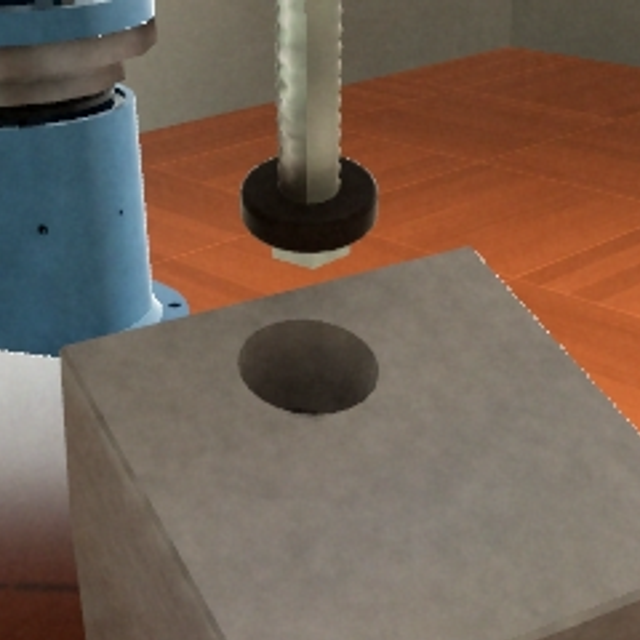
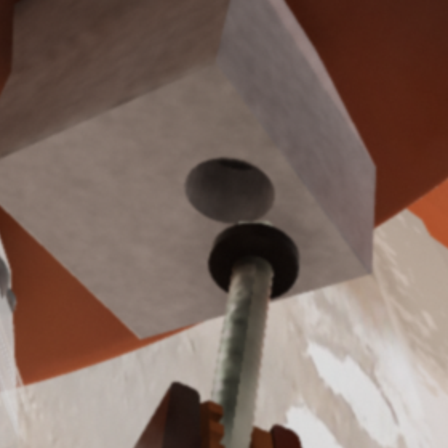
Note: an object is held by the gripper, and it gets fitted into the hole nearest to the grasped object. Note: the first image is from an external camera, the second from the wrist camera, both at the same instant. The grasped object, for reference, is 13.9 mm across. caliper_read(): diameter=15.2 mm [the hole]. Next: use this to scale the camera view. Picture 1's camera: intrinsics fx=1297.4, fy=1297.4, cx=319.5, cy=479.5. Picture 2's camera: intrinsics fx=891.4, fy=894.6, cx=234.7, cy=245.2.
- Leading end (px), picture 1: (309,244)
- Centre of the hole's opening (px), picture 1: (308,365)
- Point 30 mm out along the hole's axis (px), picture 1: (338,119)
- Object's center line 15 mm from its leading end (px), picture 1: (308,114)
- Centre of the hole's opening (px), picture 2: (229,192)
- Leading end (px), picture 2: (257,239)
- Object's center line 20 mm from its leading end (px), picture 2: (243,334)
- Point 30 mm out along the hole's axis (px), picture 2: (202,336)
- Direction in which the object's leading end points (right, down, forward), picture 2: [0.12, -0.67, 0.73]
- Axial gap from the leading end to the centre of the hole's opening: 11.5 mm
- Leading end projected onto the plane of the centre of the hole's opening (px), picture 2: (265,189)
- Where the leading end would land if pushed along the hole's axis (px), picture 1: (300,328)

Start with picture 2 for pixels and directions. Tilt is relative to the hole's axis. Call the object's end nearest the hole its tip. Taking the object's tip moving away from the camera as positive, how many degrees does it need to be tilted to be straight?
-6°

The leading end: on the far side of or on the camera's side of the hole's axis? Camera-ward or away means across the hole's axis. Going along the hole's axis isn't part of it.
Camera's side

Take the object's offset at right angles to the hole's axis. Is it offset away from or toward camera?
Toward
